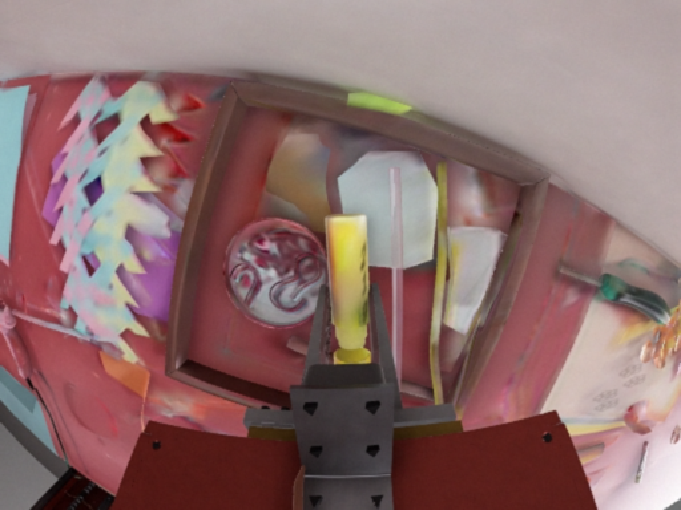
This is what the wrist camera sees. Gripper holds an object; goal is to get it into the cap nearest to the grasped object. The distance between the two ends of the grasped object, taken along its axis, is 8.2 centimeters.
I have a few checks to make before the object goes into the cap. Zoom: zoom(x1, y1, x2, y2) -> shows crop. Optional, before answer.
zoom(240, 230, 430, 420)
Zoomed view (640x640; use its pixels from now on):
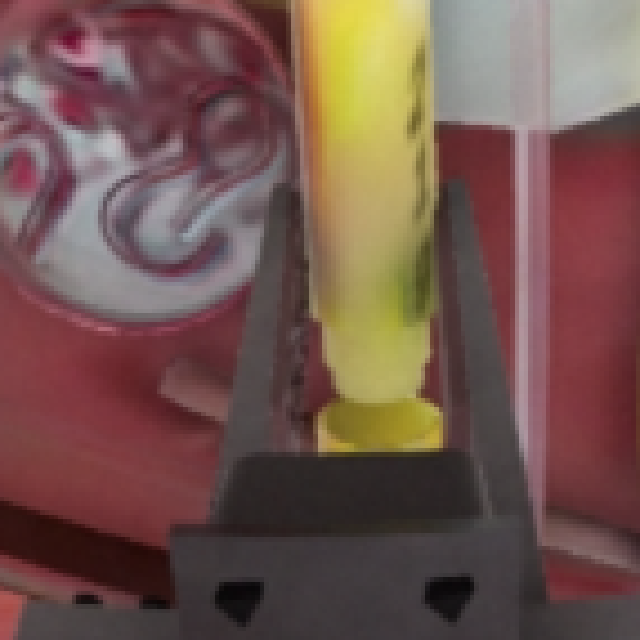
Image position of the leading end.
(378, 382)
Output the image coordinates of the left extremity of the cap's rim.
(324, 420)
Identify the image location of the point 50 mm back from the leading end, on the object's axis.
(366, 131)
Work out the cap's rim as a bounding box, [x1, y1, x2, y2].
[324, 394, 432, 445]
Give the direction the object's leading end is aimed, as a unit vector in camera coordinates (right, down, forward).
[0.06, 0.98, 0.19]
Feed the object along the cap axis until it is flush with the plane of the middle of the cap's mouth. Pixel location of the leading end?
(379, 415)
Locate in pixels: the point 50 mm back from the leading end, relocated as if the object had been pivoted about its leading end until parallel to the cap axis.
(372, 129)
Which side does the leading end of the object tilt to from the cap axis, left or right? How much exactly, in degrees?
Right, 1.2 degrees
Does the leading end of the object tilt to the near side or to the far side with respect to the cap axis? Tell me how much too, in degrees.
Far side, 1.4 degrees
